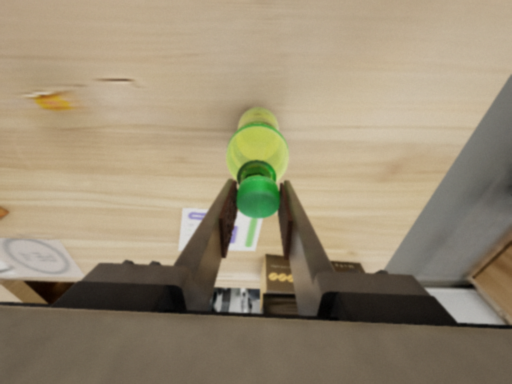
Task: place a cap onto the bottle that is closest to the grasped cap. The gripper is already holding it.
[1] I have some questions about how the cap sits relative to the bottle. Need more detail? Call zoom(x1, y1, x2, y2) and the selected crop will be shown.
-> zoom(230, 140, 330, 240)
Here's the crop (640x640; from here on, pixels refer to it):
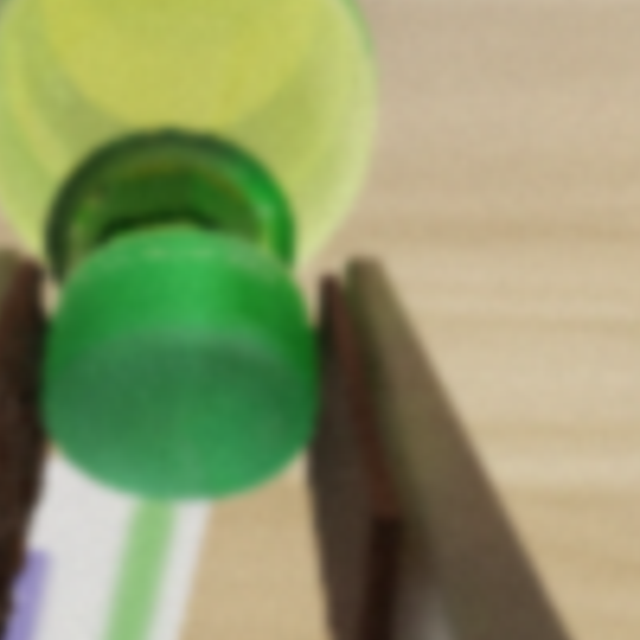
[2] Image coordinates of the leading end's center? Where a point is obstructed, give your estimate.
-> (181, 324)
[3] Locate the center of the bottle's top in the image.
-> (167, 301)
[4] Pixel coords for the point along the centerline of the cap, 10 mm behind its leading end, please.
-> (179, 389)
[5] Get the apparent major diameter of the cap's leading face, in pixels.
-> 255
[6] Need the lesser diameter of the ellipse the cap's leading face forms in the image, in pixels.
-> 181
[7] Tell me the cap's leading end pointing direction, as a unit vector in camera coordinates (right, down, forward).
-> [0.03, -0.71, 0.70]
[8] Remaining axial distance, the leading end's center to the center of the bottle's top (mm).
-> 5.5 mm
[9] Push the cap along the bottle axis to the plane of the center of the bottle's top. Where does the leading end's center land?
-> (181, 300)
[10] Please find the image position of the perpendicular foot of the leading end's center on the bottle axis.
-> (167, 325)
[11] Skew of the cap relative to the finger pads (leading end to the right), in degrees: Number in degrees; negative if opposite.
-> -1
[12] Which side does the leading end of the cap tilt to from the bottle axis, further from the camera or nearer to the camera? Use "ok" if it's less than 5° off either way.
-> Nearer
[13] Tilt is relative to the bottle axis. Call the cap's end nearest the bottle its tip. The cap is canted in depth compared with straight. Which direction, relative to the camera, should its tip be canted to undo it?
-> Away from the camera
